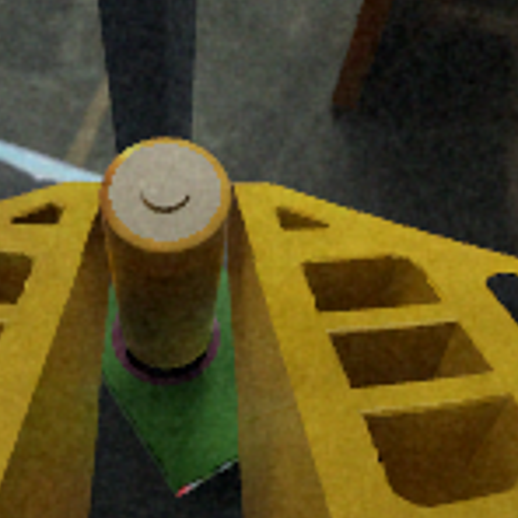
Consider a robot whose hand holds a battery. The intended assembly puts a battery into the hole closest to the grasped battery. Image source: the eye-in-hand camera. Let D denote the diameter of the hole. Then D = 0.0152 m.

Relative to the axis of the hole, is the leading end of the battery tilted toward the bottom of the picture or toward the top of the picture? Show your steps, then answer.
Leading end at (167, 328)
50 mm back along its center line: (165, 186)
If it were straight, that would be at (165, 214)
The difference has a component of 27.7 px toward the top of the picture
At about 8.69 px/mm, that's 27.7 / 8.69 = 3.2 mm
Its top leans asin(3.2 / 50) = 4° that way, so its leading end points toward the bottom of the picture
So: down
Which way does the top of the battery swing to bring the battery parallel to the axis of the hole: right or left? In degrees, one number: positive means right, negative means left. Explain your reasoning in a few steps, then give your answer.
Leading end at (167, 328)
50 mm back along its center line: (165, 186)
If it were straight, that would be at (165, 214)
The difference has a component of 0.4 px left
At about 9.65 px/mm, that's 0.4 / 9.65 = 0.0 mm
Its top leans asin(0.0 / 50) = 0° that way
So: 0
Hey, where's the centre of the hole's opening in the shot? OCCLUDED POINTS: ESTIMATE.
(165, 334)
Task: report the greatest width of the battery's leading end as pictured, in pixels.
89
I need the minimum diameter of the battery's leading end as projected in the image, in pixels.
81
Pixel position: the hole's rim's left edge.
(119, 334)
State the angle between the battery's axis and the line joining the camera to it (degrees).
17
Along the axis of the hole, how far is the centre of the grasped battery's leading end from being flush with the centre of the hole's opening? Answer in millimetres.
Can't tell exactly from nearly end-on: roughly 0 to 10 mm. A look from the side would help.
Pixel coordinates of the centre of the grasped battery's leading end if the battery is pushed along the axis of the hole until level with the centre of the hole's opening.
(167, 334)
